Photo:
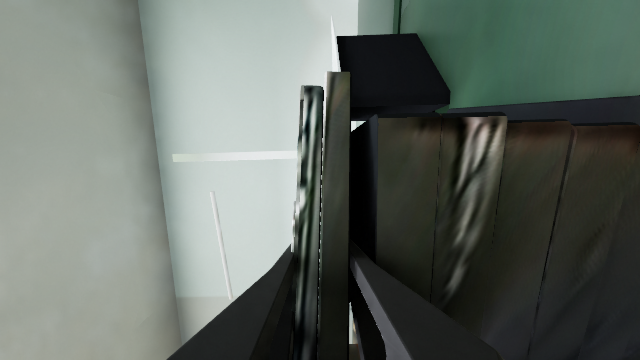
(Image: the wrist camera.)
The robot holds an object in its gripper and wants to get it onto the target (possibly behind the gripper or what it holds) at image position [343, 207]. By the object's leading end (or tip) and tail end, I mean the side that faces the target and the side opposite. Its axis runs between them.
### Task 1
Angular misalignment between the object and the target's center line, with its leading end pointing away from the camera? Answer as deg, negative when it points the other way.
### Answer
1
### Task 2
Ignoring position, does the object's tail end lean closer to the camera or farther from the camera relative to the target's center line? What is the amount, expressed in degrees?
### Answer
Closer, 1°
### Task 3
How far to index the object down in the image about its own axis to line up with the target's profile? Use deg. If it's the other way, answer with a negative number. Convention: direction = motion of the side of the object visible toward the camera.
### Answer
15
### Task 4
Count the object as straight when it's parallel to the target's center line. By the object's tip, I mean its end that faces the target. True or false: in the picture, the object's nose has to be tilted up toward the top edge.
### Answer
True
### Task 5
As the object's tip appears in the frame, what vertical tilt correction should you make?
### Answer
Tip tilted up
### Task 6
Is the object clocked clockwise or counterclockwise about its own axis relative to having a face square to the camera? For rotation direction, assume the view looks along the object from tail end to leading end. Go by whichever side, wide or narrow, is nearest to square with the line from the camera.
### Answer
Clockwise
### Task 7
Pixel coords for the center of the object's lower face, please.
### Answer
(332, 209)
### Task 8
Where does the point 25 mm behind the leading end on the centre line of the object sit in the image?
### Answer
(310, 209)
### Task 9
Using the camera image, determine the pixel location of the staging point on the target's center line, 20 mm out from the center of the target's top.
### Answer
(326, 208)
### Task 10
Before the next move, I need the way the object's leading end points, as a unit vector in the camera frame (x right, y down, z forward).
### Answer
[1.00, 0.03, 0.00]
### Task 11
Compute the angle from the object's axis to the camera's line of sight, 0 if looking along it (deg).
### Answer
86°
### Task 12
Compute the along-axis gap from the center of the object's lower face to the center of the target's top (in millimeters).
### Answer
13.0 mm
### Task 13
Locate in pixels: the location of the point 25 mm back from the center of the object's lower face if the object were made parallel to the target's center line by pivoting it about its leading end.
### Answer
(310, 210)
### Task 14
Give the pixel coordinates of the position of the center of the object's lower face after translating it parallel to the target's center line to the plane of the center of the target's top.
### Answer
(343, 209)
